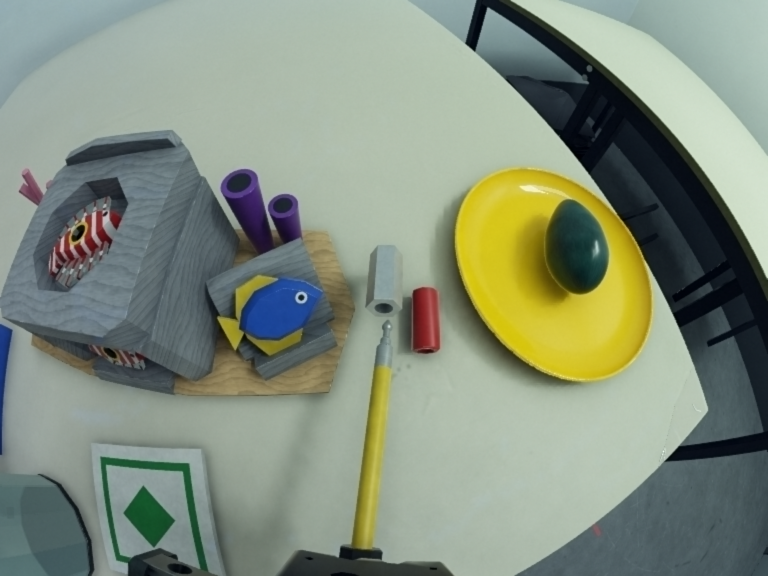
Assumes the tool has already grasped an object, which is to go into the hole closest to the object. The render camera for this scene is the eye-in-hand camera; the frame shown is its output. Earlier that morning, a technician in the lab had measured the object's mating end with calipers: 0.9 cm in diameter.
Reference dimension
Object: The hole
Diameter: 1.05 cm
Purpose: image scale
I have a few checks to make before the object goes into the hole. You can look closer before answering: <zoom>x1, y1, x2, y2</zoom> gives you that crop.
<zoom>330, 280, 430, 380</zoom>
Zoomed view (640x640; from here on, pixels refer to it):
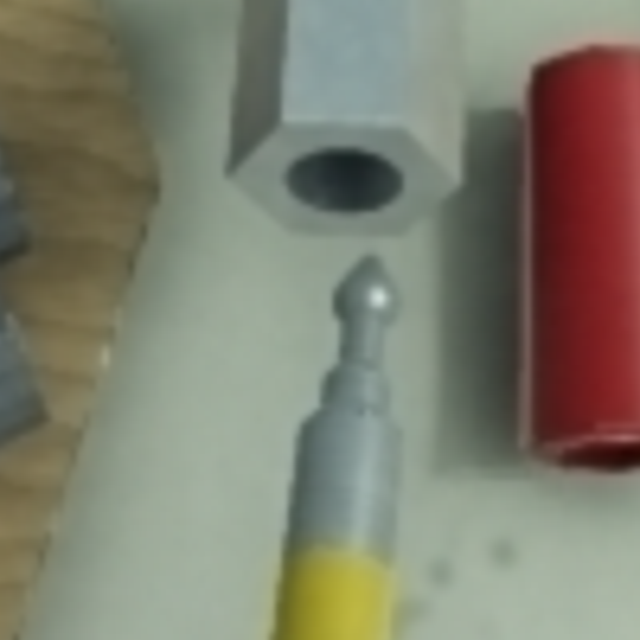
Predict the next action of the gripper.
Swing the object's tail end 3.4 degrees to the right, pivoting on its leading end. Move the object 2.7 mm to the left and 2.6 mm toward the viewer. Then guide it straight in.
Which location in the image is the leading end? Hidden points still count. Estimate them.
(371, 258)
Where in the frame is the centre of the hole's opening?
(343, 181)
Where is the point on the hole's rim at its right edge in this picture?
(403, 184)
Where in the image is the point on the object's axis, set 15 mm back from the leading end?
(354, 408)
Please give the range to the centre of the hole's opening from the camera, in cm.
18.8 cm
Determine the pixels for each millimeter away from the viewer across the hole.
6.3
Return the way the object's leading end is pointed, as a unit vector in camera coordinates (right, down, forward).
[0.10, -0.78, 0.61]
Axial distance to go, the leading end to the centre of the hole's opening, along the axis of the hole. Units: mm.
6.2 mm
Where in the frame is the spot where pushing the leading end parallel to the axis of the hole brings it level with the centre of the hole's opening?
(374, 199)
